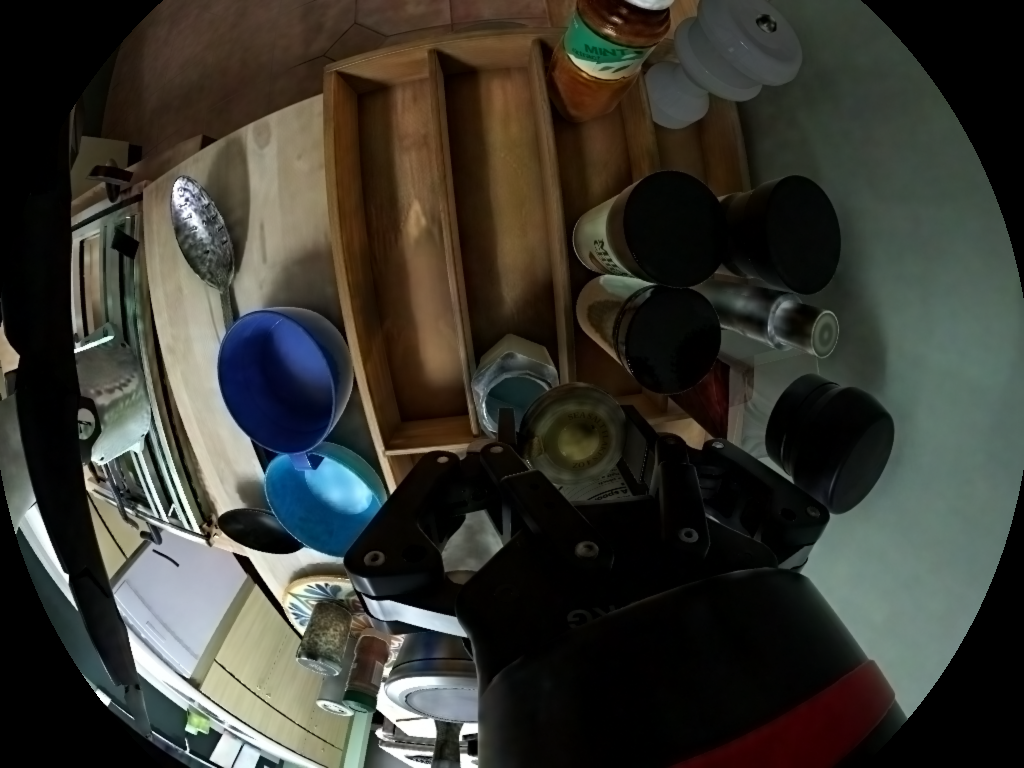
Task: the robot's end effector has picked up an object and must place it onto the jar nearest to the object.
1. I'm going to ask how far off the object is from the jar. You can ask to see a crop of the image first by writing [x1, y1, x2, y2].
[390, 300, 640, 550]
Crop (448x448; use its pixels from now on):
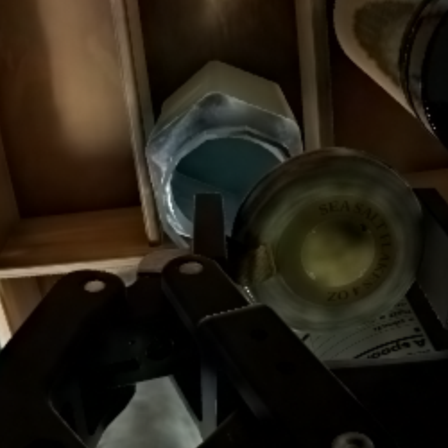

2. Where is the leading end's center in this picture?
[328, 241]

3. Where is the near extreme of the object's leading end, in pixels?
[305, 151]

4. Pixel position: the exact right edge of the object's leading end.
[420, 213]

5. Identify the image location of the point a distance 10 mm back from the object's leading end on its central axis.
[336, 258]

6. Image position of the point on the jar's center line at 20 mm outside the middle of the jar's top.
[238, 234]

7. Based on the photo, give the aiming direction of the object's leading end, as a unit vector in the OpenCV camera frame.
[-0.04, -0.27, 0.96]

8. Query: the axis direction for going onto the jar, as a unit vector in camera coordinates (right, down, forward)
[-0.04, -0.33, 0.94]

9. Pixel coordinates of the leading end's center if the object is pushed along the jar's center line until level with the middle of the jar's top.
[311, 201]

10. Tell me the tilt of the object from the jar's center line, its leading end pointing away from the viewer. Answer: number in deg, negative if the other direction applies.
+3

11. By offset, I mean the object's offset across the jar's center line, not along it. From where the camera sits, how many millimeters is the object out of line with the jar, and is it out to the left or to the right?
22 mm, to the right
